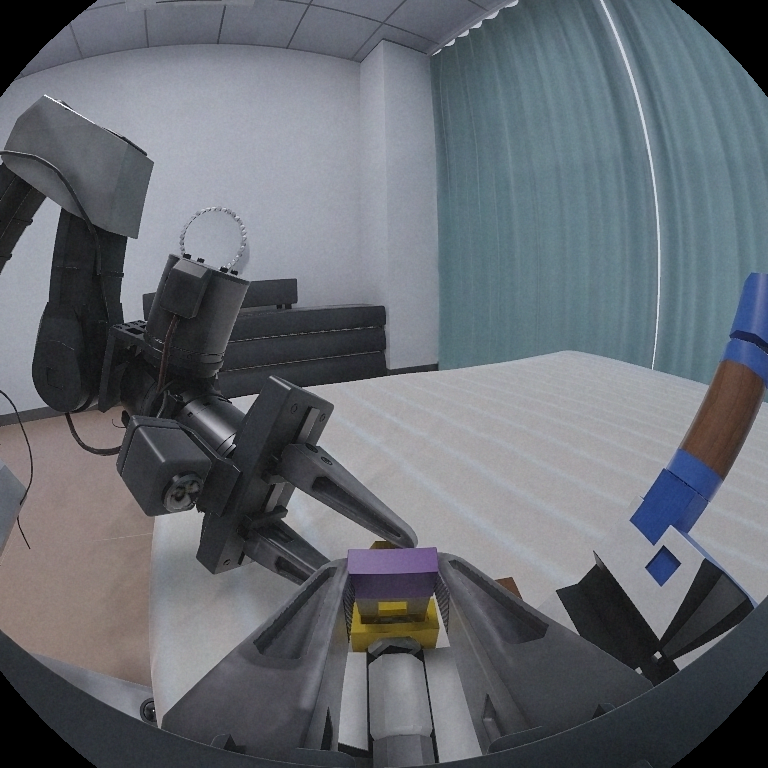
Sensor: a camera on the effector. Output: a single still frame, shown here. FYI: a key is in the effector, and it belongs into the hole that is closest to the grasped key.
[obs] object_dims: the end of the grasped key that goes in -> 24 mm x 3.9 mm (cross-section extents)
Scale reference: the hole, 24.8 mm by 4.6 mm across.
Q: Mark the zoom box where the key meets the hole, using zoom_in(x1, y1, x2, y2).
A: zoom_in(320, 470, 510, 660)
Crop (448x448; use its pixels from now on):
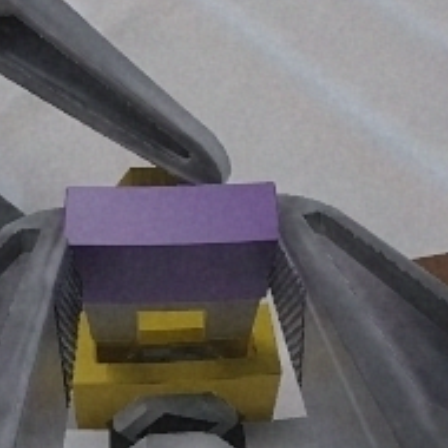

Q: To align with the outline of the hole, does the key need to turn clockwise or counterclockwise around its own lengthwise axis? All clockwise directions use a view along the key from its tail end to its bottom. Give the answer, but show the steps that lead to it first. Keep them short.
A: Across its bottom, its midline runs from (98, 336) to (244, 332)
Matched to the hole, that would run from (98, 338) to (244, 330)
So it's rolled about 2° clockwise
Answer: Counterclockwise

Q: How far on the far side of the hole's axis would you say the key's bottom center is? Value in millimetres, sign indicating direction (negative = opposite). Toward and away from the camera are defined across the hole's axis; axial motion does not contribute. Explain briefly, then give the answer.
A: Bottom at (171, 335), hole at (174, 345)
Gap along the axis ≈ 2.4 mm
Pushed straight in, it lands at (171, 343)
Its miss has a component of 1.5 px to the far side
Scale that way ≈ 4.92 px/mm
Offset = 1.5 / 4.92 = 0.3 mm
Answer: 0.3

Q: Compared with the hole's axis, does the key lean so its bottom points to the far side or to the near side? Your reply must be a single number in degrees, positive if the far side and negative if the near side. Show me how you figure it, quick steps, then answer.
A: If it were straight, the key would be seen about 35° from end-on
It's seen about 19° from end-on
Its tail end leans 35 - 19 = 16° to the near side, so its bottom points to the far side
Answer: 16

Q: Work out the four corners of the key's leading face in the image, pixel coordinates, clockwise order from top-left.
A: (98, 328), (243, 324), (245, 340), (98, 343)

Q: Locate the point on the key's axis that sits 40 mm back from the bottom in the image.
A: (171, 224)

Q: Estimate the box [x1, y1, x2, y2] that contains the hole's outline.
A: [94, 324, 256, 363]
